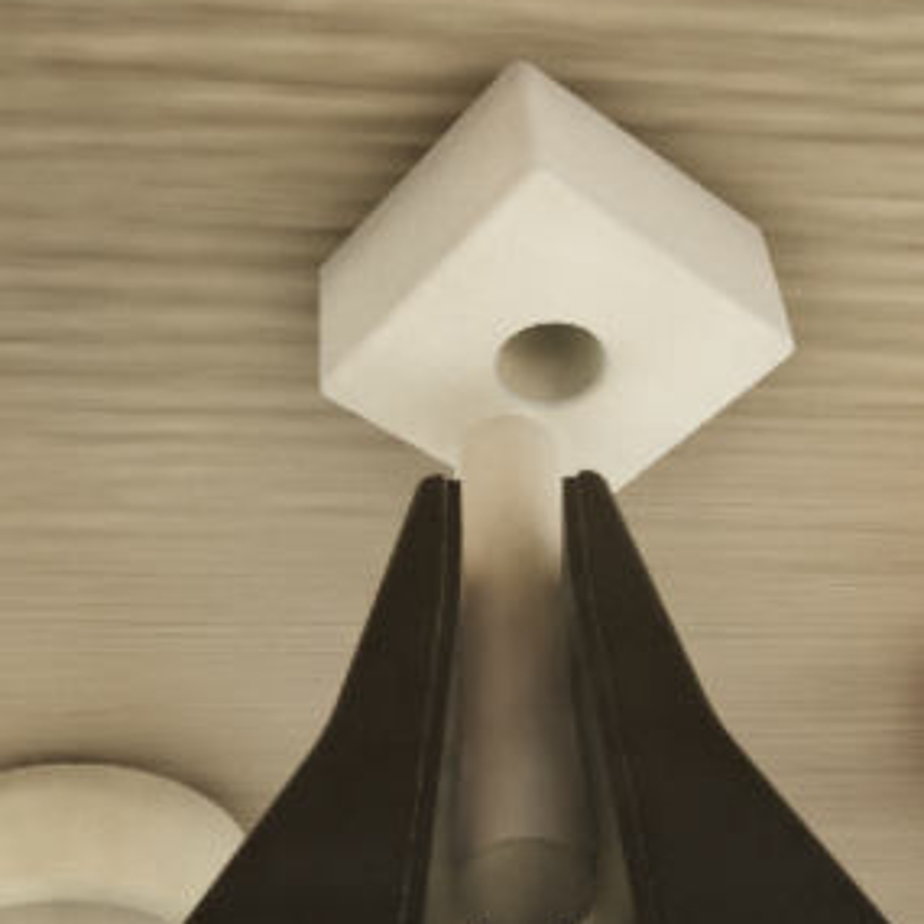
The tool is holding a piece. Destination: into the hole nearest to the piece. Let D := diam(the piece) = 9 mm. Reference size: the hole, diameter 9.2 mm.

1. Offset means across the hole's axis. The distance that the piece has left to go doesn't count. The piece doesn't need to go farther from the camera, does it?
No, it doesn't.
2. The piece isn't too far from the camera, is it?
Yes, it is.
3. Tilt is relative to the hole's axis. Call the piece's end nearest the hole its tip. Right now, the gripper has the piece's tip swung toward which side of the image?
Right
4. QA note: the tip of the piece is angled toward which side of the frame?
Right
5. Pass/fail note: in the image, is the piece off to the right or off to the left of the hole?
Off to the left
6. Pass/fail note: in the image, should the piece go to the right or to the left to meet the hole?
To the right
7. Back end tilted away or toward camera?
toward
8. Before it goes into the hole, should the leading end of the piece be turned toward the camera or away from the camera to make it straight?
toward
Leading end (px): [508, 458]
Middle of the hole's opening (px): [550, 369]
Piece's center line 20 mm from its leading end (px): [514, 604]
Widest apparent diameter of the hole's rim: 113 px
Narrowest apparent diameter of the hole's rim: 83 px
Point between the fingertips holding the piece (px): [518, 541]
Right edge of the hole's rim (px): [607, 362]
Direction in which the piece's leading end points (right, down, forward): [0.00, -0.52, 0.85]
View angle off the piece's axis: 33 deg
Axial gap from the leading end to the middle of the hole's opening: 6 mm
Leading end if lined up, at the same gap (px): [557, 416]
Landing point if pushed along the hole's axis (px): [503, 411]
